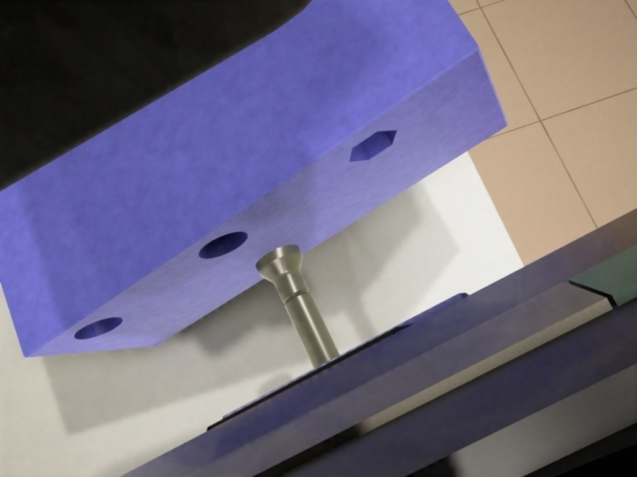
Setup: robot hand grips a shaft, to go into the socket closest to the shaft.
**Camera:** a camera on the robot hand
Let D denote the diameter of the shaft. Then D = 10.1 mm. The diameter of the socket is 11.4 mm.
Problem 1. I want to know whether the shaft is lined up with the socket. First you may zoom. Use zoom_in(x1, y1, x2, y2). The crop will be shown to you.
zoom_in(130, 140, 410, 420)
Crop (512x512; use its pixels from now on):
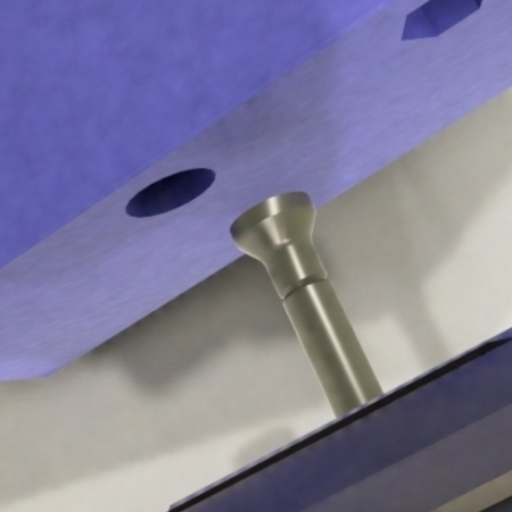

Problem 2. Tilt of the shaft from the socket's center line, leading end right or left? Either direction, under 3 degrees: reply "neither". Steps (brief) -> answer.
Leading end at [268, 210]
20 mm back along its center line: [340, 364]
If it were straight, that would be at [341, 364]
The difference has a component of 1.3 px left
At about 8.99 px/mm, that's 1.3 / 8.99 = 0.1 mm
Its back end leans asin(0.1 / 20) = 0° that way
Final answer: neither

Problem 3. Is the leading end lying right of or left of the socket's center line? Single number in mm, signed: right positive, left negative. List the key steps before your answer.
Leading end at [268, 210], socket at [171, 193]
Gap along the axis ≈ 7.2 mm
Pushed straight in, it lands at [243, 158]
Its miss has a component of 80.0 px right
Scale that way ≈ 8.47 px/mm
Offset = 80.0 / 8.47 = 9.4 mm
Final answer: +9.4

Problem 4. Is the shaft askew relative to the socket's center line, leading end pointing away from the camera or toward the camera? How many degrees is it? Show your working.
Leading end at [268, 210]
20 mm back along its center line: [340, 364]
If it were straight, that would be at [341, 364]
The difference has a component of 0.7 px toward the camera
At about 1.35 px/mm, that's 0.7 / 1.35 = 0.5 mm
Its back end leans asin(0.5 / 20) = 1° that way, so its leading end points away from the camera
Final answer: away, 1 degree
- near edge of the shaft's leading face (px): [263, 196]
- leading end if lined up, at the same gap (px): [194, 246]
